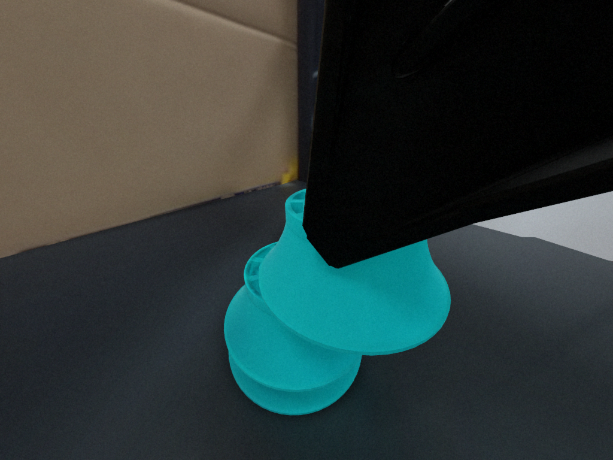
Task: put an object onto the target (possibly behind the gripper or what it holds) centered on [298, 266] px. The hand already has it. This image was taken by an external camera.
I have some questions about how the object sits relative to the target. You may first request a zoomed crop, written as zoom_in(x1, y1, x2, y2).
zoom_in(230, 100, 590, 460)
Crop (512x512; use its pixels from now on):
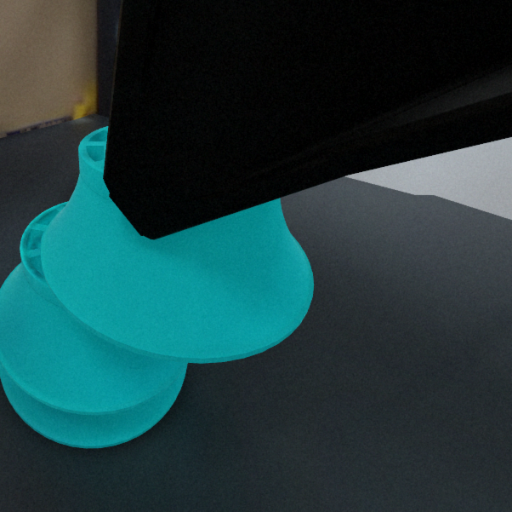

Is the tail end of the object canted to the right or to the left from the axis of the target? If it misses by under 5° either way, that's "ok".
ok
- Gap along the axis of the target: 0.42 cm
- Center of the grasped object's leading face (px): (166, 239)

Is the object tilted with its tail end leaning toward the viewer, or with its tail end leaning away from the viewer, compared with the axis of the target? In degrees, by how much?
1° away
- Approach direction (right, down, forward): [-0.04, 0.88, 0.48]
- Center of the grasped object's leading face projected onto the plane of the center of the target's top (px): (164, 252)
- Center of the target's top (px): (98, 236)
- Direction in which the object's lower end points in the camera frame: [0.01, 0.89, 0.46]

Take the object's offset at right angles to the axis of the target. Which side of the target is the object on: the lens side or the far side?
the lens side

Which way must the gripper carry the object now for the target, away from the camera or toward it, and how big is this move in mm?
Away from the camera, 3.4 mm.
